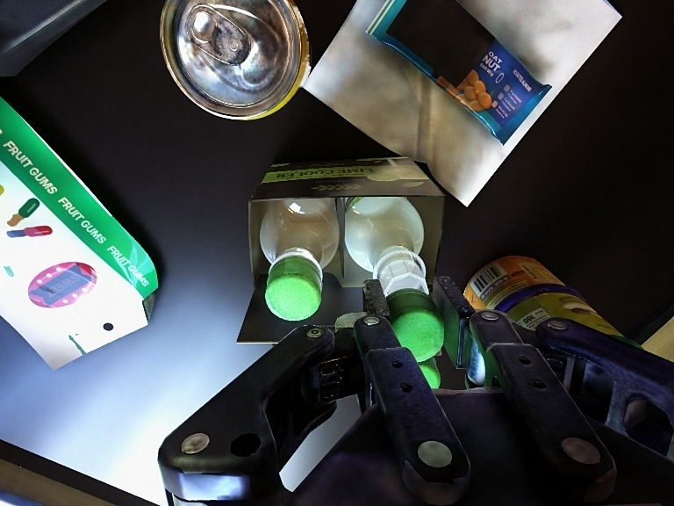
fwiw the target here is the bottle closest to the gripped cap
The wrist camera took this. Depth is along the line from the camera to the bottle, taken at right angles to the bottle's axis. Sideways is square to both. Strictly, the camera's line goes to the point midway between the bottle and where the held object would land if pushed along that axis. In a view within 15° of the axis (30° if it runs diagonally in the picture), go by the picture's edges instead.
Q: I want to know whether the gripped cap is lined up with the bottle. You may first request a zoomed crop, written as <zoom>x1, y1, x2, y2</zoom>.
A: <zoom>350, 250, 480, 380</zoom>
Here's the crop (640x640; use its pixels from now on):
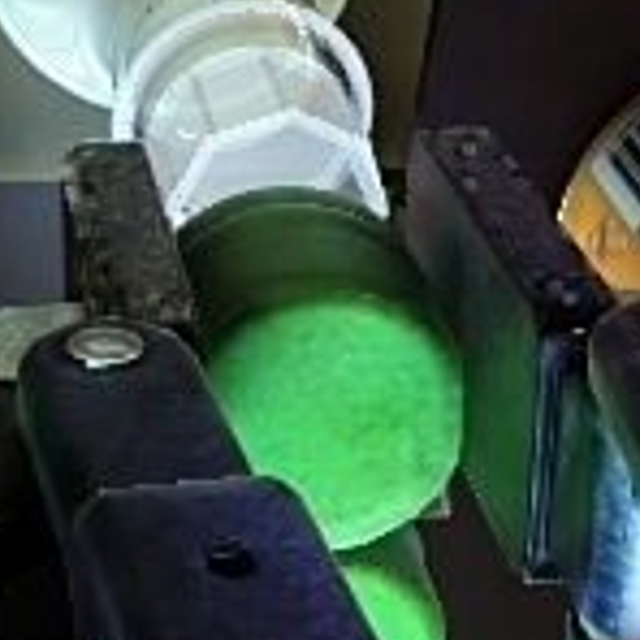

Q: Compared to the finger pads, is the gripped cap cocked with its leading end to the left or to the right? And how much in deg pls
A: 0°

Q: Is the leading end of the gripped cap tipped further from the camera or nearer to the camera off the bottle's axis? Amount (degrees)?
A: further, 7°

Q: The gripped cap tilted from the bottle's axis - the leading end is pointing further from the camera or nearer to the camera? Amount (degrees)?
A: further, 7°

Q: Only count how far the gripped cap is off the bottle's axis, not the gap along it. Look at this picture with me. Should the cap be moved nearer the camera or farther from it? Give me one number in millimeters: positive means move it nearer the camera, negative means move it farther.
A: +3 mm

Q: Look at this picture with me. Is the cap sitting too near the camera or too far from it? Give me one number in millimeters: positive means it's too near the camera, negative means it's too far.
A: -3 mm
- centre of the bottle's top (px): (277, 207)
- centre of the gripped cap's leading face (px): (279, 320)
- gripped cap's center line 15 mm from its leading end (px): (311, 406)
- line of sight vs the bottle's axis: 33°
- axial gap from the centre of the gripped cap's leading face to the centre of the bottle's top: 13 mm
